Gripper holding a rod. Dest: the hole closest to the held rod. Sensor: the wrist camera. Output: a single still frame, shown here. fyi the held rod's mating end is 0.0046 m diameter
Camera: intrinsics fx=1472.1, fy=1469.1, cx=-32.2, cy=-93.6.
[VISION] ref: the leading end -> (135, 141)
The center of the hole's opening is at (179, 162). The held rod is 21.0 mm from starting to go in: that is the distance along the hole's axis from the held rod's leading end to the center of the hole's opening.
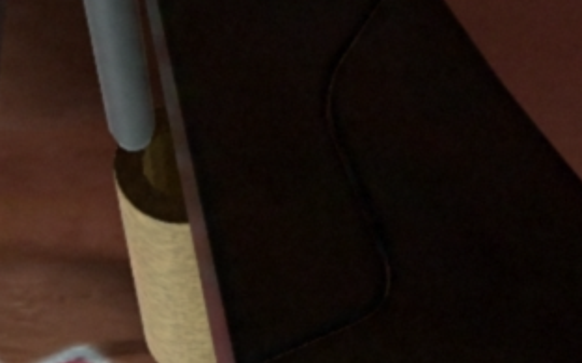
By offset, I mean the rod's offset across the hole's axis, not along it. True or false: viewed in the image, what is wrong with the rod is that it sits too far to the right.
False

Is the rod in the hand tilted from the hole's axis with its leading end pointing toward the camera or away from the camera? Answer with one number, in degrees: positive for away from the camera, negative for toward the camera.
0

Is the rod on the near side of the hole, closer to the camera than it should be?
Yes

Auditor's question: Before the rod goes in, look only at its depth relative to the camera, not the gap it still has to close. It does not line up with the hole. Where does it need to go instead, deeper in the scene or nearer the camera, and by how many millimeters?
Deeper in the scene, 7.3 mm

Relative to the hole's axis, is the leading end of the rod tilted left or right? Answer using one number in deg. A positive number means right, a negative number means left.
0

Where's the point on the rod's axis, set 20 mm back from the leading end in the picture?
(118, 40)

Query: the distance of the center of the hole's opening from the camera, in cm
17.1 cm

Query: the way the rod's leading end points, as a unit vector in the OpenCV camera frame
[0.17, 0.57, 0.80]

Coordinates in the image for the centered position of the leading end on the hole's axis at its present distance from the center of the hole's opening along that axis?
(169, 72)

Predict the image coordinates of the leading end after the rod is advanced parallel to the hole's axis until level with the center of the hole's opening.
(148, 227)
